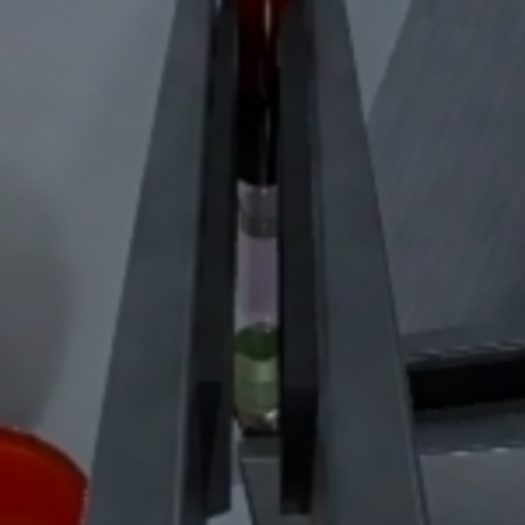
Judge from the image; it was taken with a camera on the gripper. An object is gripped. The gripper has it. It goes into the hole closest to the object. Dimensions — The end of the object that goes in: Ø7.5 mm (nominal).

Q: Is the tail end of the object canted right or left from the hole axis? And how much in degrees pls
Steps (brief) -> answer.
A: Leading end at (263,317)
50 mm back along its center line: (263,34)
If it were straight, that would be at (225,30)
The difference has a component of 37.0 px right
At about 8.59 px/mm, that's 37.0 / 8.59 = 4.3 mm
Its tail end leans asin(4.3 / 50) = 5° that way, so its leading end points left
Final answer: Right, 5°
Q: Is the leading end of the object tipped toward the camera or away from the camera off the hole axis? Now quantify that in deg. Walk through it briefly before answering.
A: If it were straight, the object would be seen about 42° from end-on
It's seen about 41° from end-on
Its tail end leans 42 - 41 = 1° toward the camera, so its leading end points away from the camera
Final answer: Away, 1°
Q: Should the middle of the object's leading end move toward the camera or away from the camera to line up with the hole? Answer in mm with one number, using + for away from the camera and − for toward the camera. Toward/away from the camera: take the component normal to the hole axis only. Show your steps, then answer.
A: Leading end at (263,317), hole at (259,341)
Gap along the axis ≈ 2.8 mm
Pushed straight in, it lands at (265,330)
Its miss has a component of 10.5 px away from the camera
Scale that way ≈ 5.05 px/mm
Offset = 10.5 / 5.05 = 2.1 mm
Final answer: -2.1
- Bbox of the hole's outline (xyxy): [234, 323, 284, 360]
